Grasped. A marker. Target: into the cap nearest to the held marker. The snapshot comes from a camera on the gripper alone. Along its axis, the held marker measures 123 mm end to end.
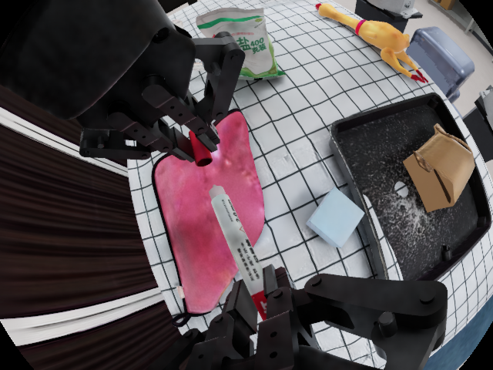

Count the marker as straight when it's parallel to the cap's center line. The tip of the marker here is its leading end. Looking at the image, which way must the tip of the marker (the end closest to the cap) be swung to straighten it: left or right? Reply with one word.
right
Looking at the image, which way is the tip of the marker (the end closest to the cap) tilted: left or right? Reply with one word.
left
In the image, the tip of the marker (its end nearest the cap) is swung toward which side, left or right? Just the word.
left
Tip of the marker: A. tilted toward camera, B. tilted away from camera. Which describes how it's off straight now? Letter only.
B
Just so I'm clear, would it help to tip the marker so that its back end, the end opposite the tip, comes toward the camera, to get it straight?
No
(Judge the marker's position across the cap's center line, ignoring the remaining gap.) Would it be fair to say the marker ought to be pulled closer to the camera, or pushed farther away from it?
pushed
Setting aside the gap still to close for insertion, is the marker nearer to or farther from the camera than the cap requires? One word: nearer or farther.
nearer
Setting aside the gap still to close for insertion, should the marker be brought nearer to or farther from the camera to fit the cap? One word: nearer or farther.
farther
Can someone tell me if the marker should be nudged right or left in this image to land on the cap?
It should be nudged left.
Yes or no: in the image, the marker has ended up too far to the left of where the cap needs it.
No
